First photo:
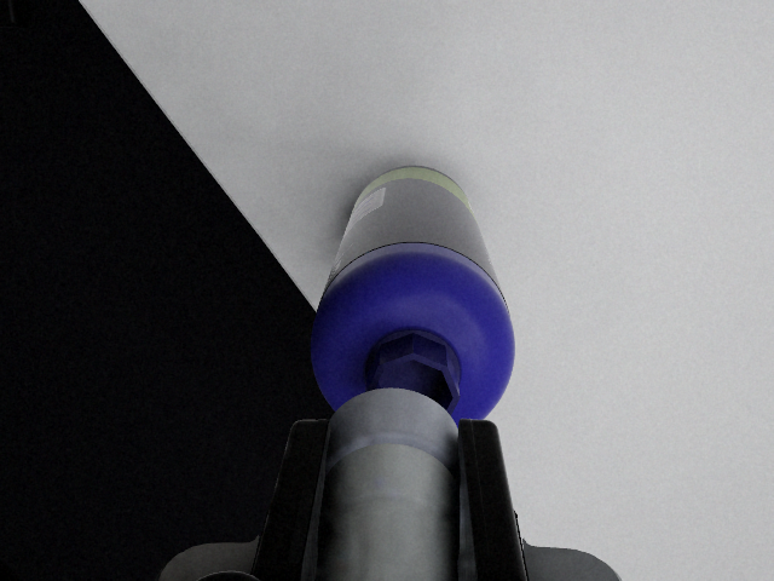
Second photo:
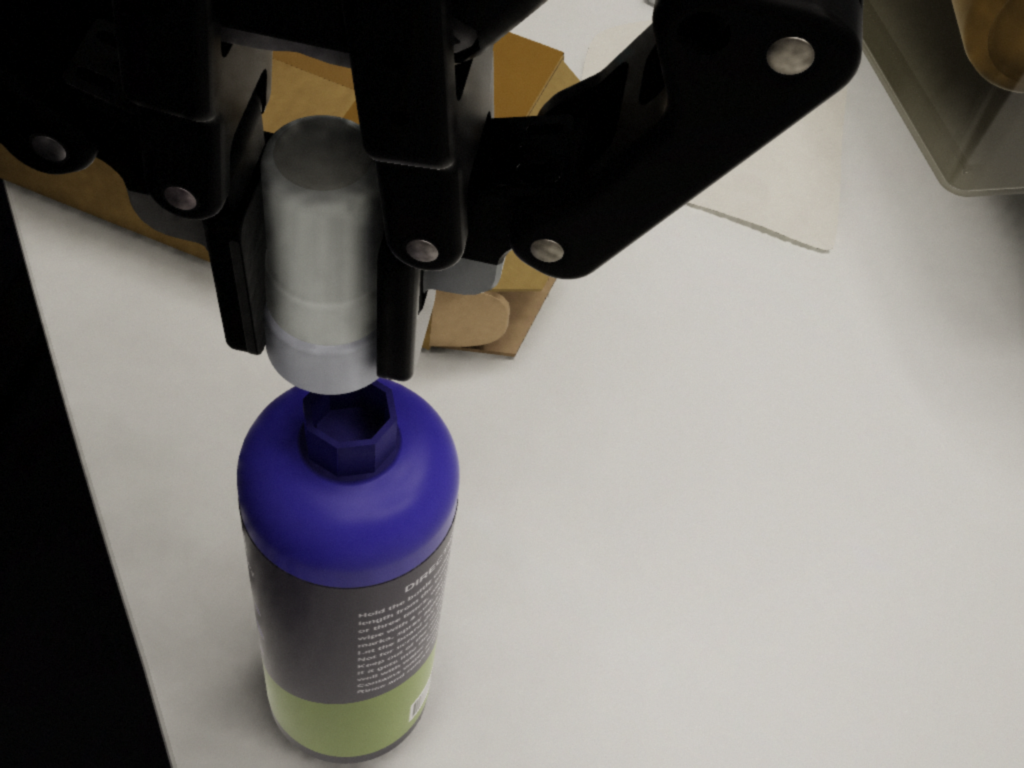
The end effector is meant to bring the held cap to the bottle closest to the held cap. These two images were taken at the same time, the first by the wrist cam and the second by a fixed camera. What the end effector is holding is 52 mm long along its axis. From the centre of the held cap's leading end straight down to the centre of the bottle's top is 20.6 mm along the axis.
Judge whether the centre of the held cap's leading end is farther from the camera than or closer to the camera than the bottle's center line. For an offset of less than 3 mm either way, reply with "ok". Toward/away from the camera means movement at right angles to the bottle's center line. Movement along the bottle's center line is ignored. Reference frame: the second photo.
ok

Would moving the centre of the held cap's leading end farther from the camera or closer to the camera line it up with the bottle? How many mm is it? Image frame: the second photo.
closer, 1.5 mm

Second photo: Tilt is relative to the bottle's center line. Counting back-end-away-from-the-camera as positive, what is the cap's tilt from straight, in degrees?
-5 degrees

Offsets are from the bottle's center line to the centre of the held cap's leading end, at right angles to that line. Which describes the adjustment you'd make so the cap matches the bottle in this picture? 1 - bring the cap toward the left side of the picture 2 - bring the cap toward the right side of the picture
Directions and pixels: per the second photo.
2

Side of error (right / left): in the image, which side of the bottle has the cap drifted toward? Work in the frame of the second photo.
Left

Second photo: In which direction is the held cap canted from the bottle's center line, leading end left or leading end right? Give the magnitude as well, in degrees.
right, 1°

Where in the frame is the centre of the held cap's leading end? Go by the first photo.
(391, 445)

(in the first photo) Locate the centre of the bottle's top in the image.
(412, 396)

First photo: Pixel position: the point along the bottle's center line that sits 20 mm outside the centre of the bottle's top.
(412, 446)

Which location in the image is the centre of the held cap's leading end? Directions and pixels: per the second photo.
(332, 340)

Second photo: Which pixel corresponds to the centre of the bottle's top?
(350, 408)

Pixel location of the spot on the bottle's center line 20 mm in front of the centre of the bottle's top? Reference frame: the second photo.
(350, 348)

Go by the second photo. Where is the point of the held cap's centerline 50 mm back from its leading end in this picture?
(323, 159)

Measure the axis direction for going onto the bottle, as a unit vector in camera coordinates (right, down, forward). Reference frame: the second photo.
[-0.12, 0.59, 0.80]

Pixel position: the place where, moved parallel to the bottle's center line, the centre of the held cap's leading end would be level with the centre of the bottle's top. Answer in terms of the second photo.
(333, 403)

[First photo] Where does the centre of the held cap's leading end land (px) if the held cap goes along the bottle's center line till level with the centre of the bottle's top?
(394, 393)

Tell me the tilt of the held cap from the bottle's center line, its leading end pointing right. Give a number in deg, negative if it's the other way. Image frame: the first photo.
0
